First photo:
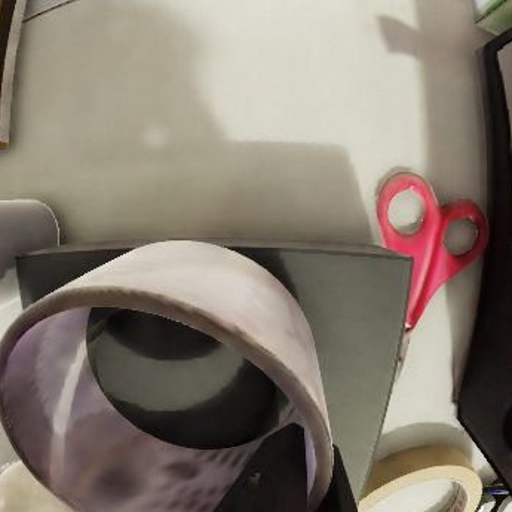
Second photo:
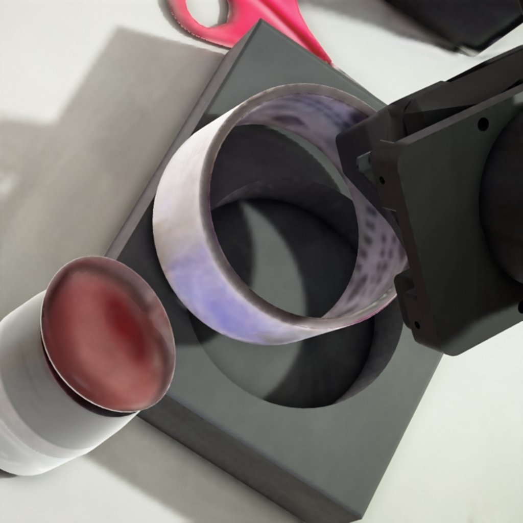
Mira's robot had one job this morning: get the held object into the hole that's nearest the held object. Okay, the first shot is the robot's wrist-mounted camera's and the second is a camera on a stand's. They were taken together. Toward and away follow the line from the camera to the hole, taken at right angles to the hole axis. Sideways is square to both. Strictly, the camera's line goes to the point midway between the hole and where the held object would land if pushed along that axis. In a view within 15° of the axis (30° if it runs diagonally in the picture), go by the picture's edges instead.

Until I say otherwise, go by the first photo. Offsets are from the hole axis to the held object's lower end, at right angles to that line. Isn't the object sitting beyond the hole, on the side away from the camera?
No
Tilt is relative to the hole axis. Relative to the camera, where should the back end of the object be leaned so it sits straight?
Toward the camera
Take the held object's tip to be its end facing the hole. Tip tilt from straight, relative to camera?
5° toward the camera.
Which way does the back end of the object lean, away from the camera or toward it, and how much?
Away from the camera, 5 degrees.
